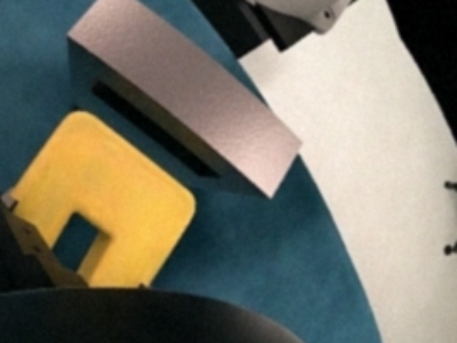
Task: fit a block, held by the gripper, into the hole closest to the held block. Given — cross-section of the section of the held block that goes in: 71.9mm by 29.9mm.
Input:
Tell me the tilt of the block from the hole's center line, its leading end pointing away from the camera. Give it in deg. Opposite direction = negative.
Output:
6

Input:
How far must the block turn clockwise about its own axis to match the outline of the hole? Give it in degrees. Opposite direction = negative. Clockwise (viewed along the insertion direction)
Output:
-4

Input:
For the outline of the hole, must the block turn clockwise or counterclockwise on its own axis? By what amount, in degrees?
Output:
counterclockwise, 4°

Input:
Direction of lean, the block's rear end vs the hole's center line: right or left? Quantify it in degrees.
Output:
right, 1°

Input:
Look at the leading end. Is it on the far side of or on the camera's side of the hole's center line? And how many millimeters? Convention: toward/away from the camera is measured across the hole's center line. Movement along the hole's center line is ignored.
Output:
Can't tell exactly from this view: somewhere between 12.0 mm to the camera's side and 3.0 mm to the far side. A closer look or another angle would help.

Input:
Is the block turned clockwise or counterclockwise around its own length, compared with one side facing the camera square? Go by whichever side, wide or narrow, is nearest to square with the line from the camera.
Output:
clockwise
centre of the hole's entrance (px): (153, 131)
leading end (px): (134, 156)
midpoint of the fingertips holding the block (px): (66, 251)
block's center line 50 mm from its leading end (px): (71, 244)
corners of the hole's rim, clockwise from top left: (94, 75), (223, 178), (199, 176), (90, 91)
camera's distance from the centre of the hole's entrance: 16.0 cm
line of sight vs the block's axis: 76°

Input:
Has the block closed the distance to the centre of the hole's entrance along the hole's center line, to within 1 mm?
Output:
no
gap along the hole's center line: 14.9 mm
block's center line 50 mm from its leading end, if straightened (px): (70, 241)
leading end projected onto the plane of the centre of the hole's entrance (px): (152, 131)
